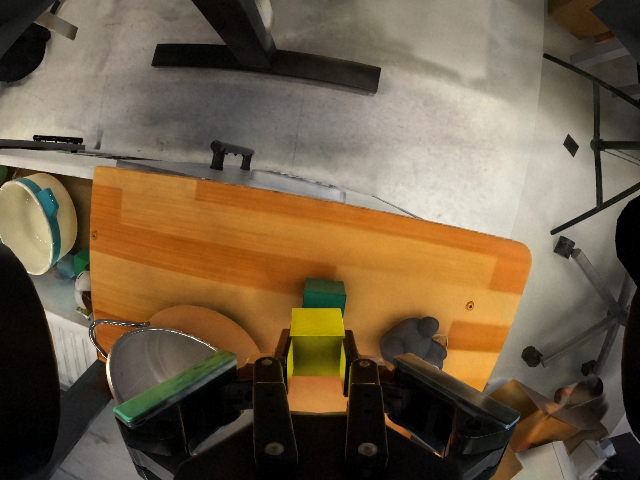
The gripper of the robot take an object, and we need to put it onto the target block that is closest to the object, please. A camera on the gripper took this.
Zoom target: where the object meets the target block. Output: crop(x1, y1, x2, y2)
crop(260, 280, 370, 390)
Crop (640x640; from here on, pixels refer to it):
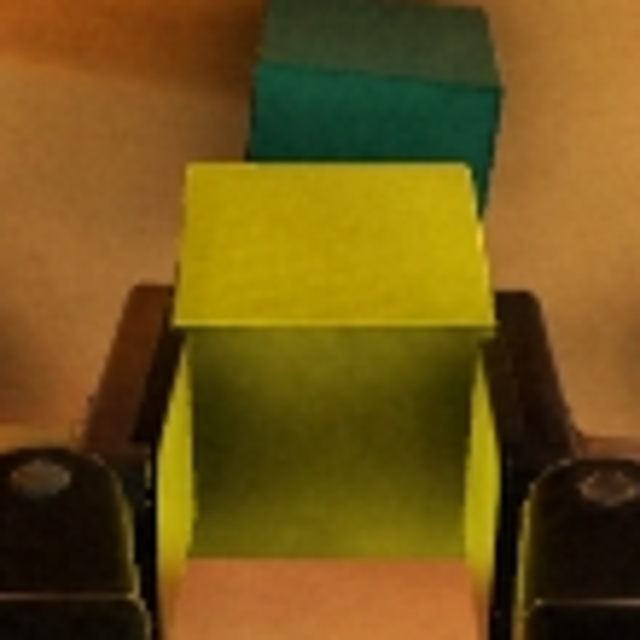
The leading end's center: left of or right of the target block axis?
left
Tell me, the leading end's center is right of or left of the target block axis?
left
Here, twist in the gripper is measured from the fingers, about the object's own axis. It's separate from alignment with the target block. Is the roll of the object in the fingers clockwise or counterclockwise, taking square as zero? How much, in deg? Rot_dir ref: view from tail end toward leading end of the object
0°
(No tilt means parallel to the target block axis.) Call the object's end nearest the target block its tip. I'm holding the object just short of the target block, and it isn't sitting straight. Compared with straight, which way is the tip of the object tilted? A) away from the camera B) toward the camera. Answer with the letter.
B
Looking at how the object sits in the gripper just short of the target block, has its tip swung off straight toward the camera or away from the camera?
Its tip has swung 6° toward the camera.
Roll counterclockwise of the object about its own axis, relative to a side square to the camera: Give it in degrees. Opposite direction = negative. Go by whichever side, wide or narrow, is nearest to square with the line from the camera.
-2
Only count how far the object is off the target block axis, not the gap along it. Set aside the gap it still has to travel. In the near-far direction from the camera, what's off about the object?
It's too near the camera.
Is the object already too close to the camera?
Yes
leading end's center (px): (326, 277)
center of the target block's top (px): (366, 189)
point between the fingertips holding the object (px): (329, 360)
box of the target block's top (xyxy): [230, 60, 506, 309]
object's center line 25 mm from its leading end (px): (330, 423)
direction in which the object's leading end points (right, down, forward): [-0.03, -0.31, 0.95]
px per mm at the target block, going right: 8.4
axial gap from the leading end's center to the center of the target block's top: 26.0 mm
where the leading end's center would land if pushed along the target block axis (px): (329, 177)
